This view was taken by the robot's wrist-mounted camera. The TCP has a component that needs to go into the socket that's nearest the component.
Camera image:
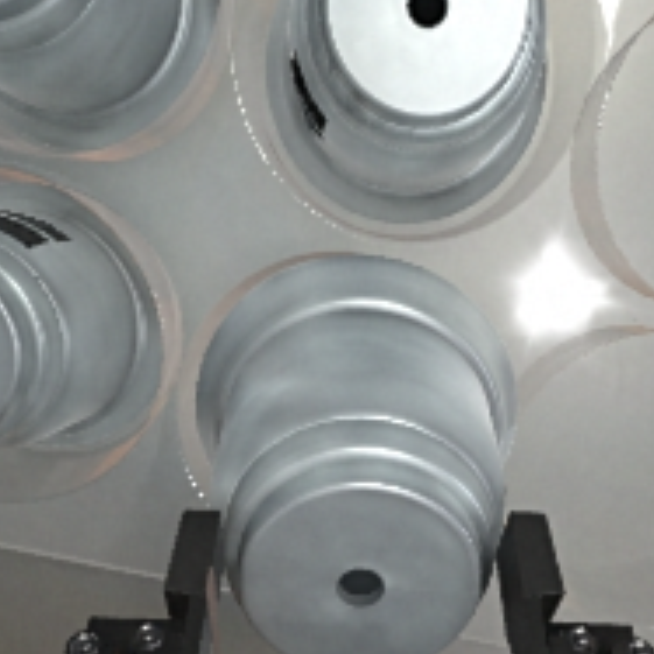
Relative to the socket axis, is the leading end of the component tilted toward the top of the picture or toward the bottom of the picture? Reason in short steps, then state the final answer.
Leading end at (357, 413)
50 mm back along its center line: (359, 504)
If it were straight, that would be at (357, 458)
The difference has a component of 46.9 px toward the bottom of the picture
At about 4.14 px/mm, that's 46.9 / 4.14 = 11.3 mm
Its back end leans asin(11.3 / 50) = 13° that way, so its leading end points toward the top of the picture
Answer: Up
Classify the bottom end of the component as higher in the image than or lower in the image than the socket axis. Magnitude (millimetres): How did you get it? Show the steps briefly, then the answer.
Leading end at (357, 413), socket at (336, 417)
Gap along the axis ≈ 19.2 mm
Pushed straight in, it lands at (357, 401)
Its miss has a component of 16.7 px toward the top of the picture
Scale that way ≈ 3.13 px/mm
Offset = 16.7 / 3.13 = 5.3 mm
Answer: 5.3 mm higher
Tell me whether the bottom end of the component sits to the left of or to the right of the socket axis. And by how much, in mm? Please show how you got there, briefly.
Leading end at (357, 413), socket at (336, 417)
Gap along the axis ≈ 19.2 mm
Pushed straight in, it lands at (357, 401)
Its miss has a component of 20.9 px to the right
Scale that way ≈ 3.19 px/mm
Offset = 20.9 / 3.19 = 6.6 mm
Answer: 6.6 mm right
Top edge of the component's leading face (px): (356, 253)
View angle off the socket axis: 12°
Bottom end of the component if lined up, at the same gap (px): (335, 431)
